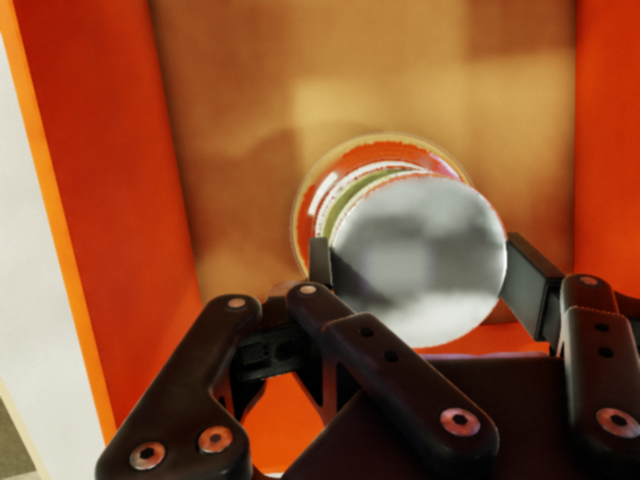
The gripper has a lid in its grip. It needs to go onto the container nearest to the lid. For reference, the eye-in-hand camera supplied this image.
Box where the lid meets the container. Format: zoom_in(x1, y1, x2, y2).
zoom_in(240, 120, 590, 470)
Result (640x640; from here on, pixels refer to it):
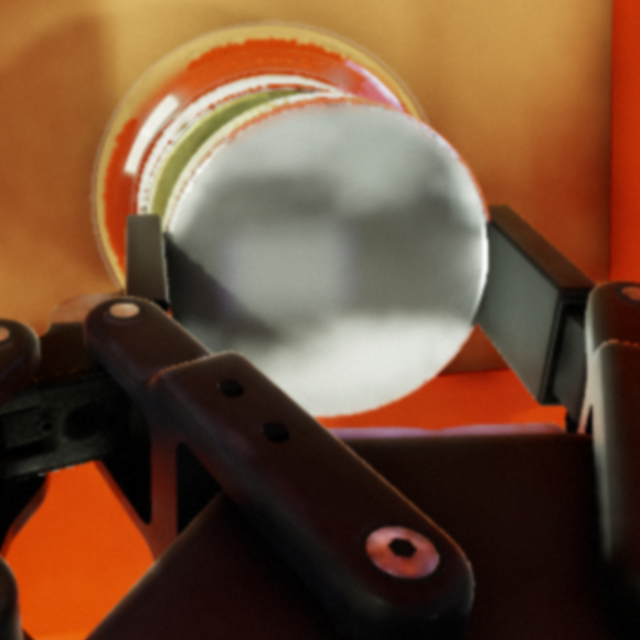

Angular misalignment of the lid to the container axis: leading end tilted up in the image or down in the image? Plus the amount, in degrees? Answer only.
down, 2°

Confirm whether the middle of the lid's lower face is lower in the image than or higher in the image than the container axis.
lower

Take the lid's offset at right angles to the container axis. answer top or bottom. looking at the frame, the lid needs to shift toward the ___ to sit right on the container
top
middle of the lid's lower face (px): [315, 249]
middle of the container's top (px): [281, 226]
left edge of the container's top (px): [138, 225]
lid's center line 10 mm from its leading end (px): [325, 260]
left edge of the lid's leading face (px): [160, 248]
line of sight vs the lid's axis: 17°
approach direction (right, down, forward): [0.02, -0.22, 0.98]
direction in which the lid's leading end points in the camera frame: [0.01, -0.19, 0.98]
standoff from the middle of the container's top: 2.7 mm
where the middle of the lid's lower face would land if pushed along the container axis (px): [313, 245]
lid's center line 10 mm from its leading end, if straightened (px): [324, 262]
